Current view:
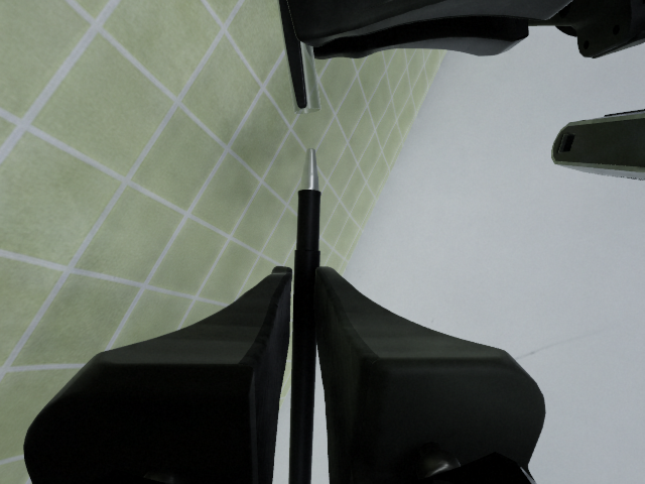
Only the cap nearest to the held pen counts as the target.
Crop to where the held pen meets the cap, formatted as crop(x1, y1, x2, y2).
crop(250, 80, 430, 260)
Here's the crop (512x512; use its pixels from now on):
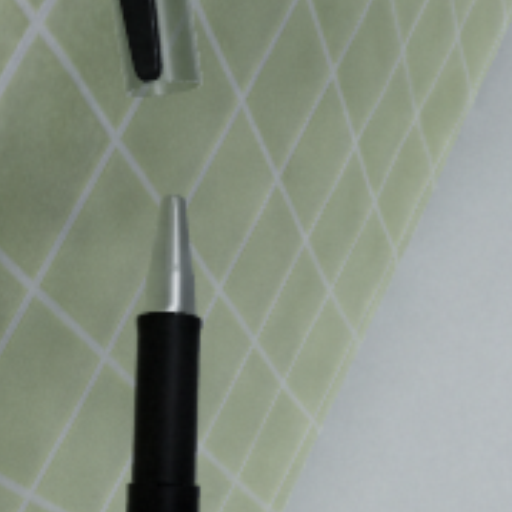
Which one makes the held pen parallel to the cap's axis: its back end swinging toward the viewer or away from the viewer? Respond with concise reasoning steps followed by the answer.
If it were straight, the held pen would be seen about 88° from end-on
It's seen about 72° from end-on
Its back end leans 88 - 72 = 16° toward the viewer, so its leading end points away from the viewer
Answer: Away
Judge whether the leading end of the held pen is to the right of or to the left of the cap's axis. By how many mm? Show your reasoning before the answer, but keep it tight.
Leading end at (173,198), cap at (164,89)
Gap along the axis ≈ 13.2 mm
Pushed straight in, it lands at (156,87)
Its miss has a component of 7.1 px to the left
Scale that way ≈ 7.98 px/mm
Offset = 7.1 / 7.98 = 0.9 mm
Answer: 0.9 mm left
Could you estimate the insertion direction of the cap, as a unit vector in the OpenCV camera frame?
[-0.14, -0.95, -0.27]
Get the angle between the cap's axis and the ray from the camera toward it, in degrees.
81
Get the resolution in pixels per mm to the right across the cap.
7.9
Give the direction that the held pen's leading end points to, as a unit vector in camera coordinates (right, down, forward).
[0.03, -1.00, 0.01]
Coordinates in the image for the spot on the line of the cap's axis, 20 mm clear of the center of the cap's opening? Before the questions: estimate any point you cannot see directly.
(187,250)
